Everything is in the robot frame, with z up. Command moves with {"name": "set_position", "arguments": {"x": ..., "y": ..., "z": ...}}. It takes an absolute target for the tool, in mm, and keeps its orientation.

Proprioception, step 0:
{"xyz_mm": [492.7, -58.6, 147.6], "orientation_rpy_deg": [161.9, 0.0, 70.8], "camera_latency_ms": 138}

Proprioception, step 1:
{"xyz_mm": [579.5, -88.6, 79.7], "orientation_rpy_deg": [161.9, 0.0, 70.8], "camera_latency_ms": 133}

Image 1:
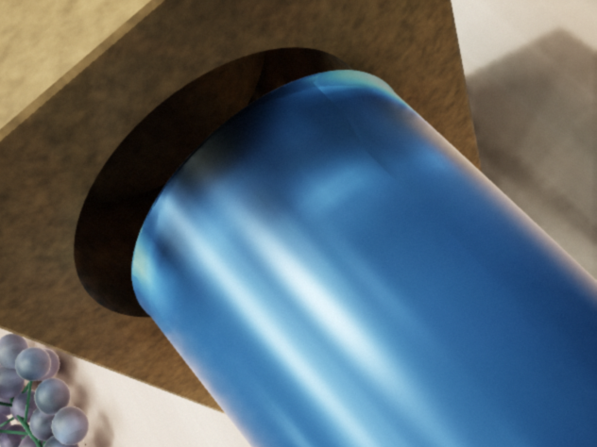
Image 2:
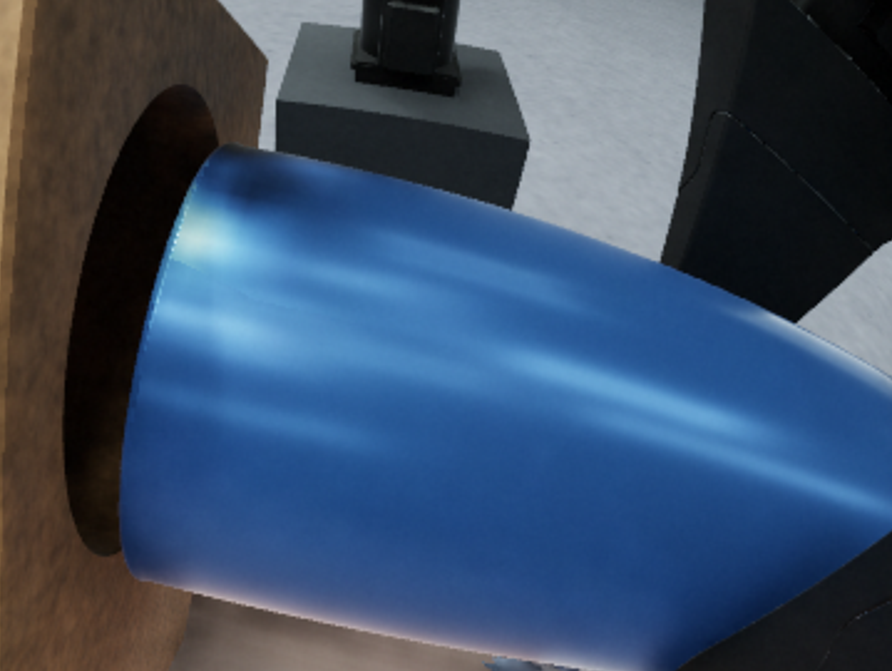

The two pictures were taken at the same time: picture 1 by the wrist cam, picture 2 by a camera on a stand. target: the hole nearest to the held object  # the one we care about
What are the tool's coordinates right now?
[579.5, -88.6, 79.7]
